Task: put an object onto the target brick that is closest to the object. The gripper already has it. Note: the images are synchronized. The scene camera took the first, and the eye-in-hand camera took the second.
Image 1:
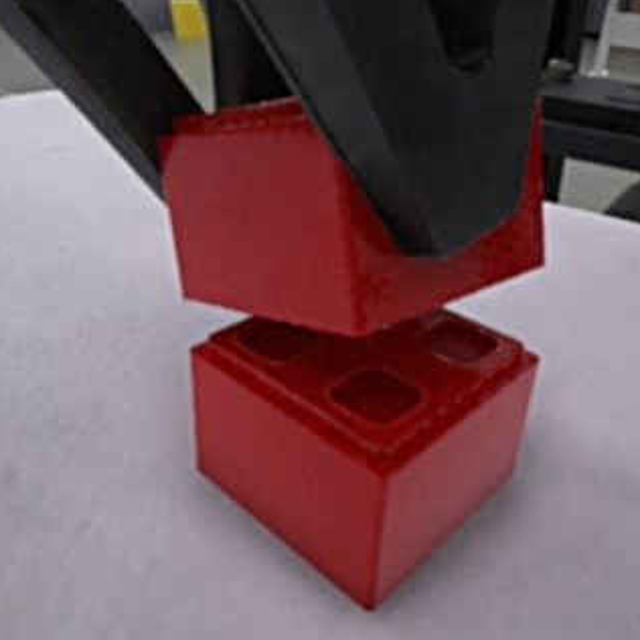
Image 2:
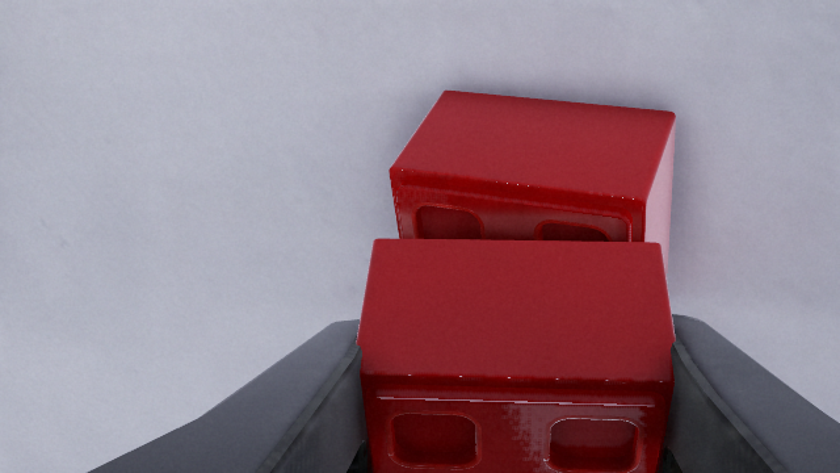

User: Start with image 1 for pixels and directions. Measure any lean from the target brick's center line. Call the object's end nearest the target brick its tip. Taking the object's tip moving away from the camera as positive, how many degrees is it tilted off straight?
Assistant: -14°
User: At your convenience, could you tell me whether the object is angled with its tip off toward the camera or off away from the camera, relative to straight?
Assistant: Toward
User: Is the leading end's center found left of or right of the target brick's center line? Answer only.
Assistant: Left
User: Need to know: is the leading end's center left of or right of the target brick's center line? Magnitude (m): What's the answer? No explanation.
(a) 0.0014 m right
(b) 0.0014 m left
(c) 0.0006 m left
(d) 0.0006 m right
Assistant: b
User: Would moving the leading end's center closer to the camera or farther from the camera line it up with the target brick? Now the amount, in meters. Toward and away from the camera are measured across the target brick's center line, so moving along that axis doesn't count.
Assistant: Closer, 0.0016 m
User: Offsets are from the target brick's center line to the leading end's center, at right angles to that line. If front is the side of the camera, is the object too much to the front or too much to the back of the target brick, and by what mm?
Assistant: Too much to the back, 1.6 mm.
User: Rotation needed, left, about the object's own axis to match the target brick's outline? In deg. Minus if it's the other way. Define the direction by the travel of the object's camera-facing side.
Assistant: -4
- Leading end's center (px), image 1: (361, 283)
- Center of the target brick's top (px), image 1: (368, 339)
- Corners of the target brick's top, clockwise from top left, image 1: (200, 335), (359, 267), (531, 343), (384, 452)
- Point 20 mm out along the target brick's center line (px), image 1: (382, 180)
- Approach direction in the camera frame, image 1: [-0.06, 0.89, 0.46]
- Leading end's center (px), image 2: (513, 336)
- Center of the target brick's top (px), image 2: (512, 294)
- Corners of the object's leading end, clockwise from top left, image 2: (372, 236), (662, 241), (634, 421), (392, 414)
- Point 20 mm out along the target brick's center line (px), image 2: (458, 412)
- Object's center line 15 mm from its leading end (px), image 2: (512, 441)
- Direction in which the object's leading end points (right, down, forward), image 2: [0.08, -0.67, 0.74]
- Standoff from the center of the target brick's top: 0.0067 m
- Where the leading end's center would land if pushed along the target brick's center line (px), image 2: (529, 299)
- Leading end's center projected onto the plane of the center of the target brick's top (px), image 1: (357, 331)
